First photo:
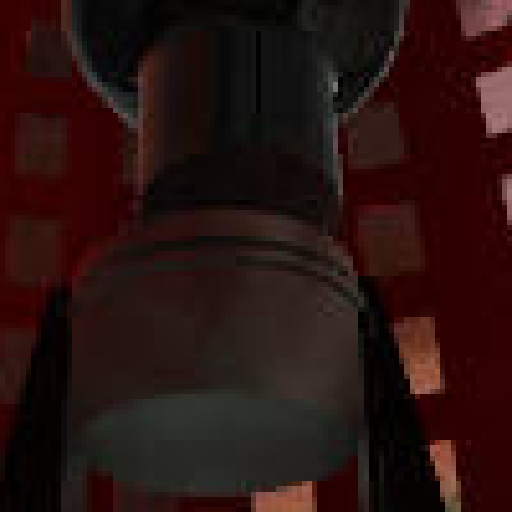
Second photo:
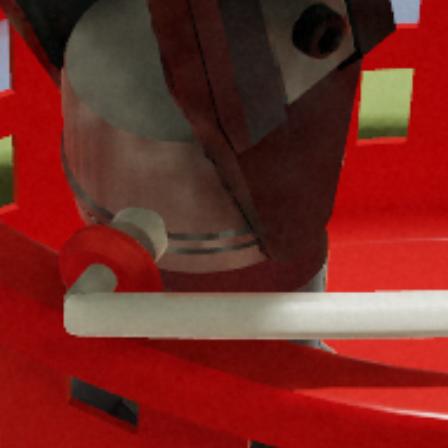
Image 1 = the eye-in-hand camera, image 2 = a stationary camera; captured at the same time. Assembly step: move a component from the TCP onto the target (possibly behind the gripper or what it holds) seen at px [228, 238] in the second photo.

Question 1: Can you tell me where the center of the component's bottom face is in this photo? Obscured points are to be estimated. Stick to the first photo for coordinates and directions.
[215, 278]

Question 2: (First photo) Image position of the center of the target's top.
[239, 216]

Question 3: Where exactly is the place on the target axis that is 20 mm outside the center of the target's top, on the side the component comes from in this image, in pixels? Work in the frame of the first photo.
[241, 377]

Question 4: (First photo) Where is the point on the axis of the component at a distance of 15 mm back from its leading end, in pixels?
[217, 413]

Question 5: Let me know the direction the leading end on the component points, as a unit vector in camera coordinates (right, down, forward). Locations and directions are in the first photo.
[0.01, -0.90, 0.43]

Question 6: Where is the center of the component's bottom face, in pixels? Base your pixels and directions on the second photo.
[205, 181]

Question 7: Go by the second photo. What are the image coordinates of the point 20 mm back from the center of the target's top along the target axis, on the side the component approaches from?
[237, 91]

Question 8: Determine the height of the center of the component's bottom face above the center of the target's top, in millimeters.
7.0 mm

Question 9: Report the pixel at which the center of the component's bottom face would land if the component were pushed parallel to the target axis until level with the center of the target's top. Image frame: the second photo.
[202, 232]

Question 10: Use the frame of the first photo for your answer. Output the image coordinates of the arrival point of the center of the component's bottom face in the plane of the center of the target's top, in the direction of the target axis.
[215, 225]

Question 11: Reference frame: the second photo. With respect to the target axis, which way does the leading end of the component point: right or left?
right

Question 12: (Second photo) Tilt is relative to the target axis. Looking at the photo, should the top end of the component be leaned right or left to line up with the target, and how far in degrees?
Right, 6°

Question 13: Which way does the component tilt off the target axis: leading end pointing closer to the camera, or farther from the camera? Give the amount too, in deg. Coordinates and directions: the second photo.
farther, 6°

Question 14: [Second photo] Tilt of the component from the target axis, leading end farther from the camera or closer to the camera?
farther

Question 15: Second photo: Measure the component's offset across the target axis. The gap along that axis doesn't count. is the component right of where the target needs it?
no

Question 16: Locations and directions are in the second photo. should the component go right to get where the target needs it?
yes

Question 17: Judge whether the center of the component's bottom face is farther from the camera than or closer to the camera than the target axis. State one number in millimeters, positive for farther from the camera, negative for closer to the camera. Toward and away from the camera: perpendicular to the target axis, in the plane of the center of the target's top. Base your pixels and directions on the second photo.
0.9
